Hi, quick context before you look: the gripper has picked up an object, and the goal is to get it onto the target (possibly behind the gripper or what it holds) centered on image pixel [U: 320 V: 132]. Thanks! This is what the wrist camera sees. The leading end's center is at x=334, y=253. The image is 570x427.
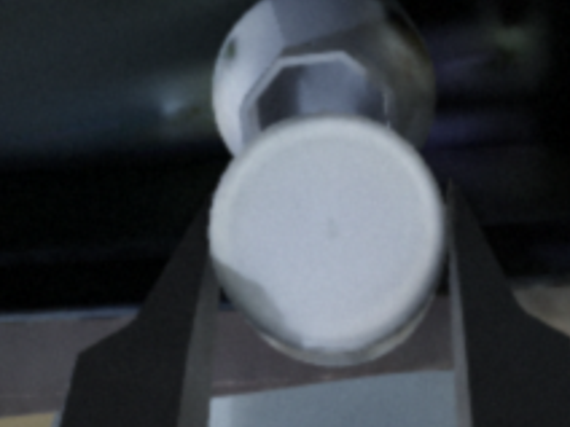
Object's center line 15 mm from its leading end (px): x=332, y=234
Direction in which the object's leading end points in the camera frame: [-0.05, 0.36, 0.93]

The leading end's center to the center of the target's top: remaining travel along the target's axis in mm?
Unclear from nearly end-on: probably 11 to 29 mm. A side view would settle it.
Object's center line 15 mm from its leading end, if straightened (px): x=332, y=288
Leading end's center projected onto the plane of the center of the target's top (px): x=335, y=218
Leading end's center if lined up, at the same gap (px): x=317, y=156

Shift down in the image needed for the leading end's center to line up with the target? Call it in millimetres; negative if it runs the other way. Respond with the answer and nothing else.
-14.6

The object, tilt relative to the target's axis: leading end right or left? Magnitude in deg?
0 degrees

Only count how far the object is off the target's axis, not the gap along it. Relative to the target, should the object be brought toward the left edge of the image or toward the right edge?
It should be brought toward the left edge.

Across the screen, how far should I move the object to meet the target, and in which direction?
2.3 mm to the left

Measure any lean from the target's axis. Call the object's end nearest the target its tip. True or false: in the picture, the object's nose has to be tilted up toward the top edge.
True
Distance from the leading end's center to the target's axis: 14.8 mm
